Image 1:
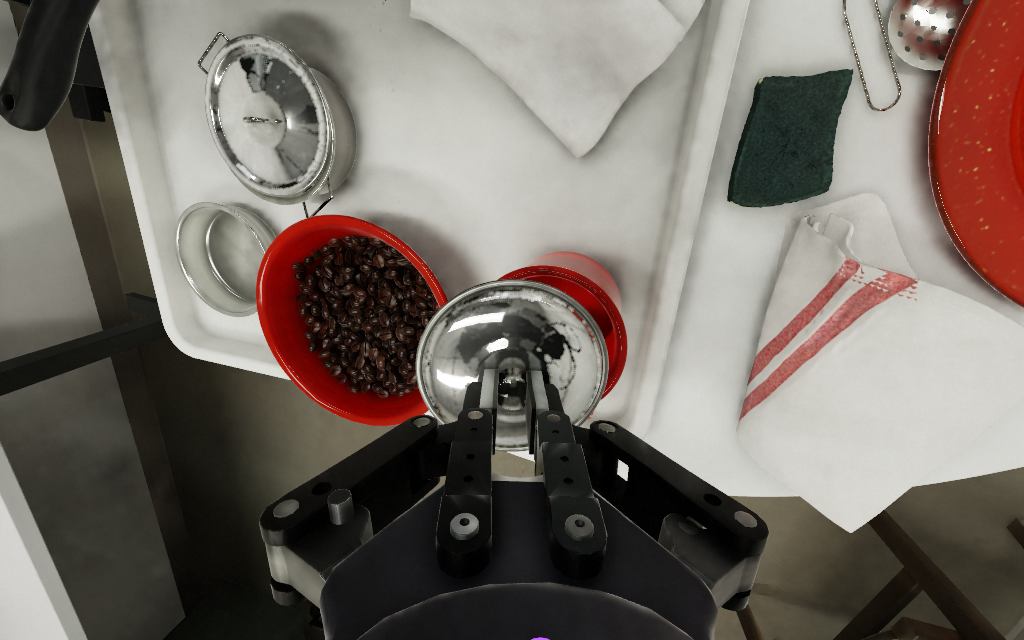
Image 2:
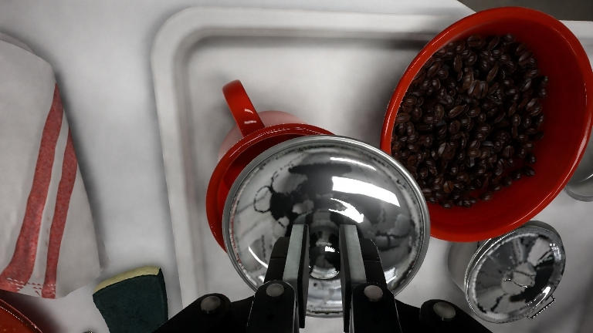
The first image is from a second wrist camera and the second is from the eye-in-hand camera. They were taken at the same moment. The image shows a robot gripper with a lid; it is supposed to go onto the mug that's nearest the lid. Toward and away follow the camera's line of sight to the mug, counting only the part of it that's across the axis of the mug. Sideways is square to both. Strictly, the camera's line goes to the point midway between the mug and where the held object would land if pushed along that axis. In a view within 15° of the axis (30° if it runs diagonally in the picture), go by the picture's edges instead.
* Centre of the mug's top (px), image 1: (543, 347)
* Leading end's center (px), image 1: (512, 370)
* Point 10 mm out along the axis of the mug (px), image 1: (540, 354)
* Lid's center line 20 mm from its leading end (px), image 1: (513, 391)
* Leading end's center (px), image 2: (323, 233)
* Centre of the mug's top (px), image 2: (290, 204)
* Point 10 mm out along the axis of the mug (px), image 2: (294, 212)
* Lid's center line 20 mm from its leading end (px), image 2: (323, 257)
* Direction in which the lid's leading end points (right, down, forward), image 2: [0.08, -0.33, 0.94]
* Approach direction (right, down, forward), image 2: [-0.20, -0.31, 0.93]
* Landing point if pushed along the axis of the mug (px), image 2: (306, 203)
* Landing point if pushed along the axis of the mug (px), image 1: (528, 344)

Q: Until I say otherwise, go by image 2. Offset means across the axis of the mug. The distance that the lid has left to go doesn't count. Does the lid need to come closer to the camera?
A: Yes.

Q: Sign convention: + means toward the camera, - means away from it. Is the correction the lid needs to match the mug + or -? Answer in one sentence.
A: The correction is +.

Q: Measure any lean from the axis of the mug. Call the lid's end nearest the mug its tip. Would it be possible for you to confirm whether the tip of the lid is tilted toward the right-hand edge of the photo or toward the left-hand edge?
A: It is tilted toward the right-hand edge.
